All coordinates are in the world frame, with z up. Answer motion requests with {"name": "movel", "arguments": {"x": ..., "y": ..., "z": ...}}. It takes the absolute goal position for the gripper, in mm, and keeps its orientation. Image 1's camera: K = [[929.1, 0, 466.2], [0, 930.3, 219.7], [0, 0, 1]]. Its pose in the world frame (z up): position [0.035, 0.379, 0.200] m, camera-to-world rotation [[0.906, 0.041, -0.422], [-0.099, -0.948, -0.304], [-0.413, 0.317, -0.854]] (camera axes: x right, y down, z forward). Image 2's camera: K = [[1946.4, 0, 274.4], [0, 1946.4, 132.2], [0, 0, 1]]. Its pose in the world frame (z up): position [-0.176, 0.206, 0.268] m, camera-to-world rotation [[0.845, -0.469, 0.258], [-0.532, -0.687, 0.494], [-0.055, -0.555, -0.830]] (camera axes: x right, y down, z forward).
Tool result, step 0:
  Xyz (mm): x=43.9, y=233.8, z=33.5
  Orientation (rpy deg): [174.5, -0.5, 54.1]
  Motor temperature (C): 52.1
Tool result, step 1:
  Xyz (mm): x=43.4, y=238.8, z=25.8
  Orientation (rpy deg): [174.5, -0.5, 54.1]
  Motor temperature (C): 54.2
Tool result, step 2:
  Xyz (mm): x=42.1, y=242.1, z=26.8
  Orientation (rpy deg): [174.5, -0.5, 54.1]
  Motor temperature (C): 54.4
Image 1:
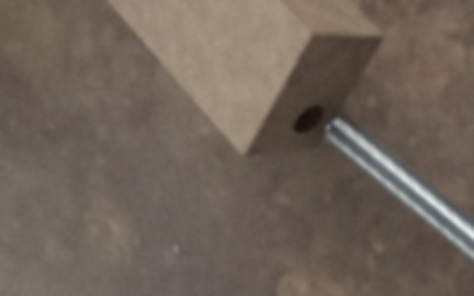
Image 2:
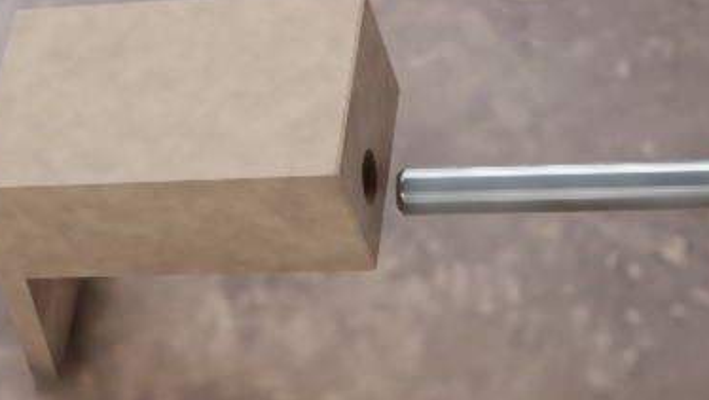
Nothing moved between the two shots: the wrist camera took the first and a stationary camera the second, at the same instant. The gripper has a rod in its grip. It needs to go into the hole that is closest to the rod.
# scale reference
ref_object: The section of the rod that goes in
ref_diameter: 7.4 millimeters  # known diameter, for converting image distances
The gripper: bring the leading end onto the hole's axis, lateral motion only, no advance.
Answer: {"name": "movel", "arguments": {"x": 40.8, "y": 242.3, "z": 31.8}}

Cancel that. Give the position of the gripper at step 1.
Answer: x=43.4, y=238.8, z=25.8

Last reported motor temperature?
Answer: 54.4 C
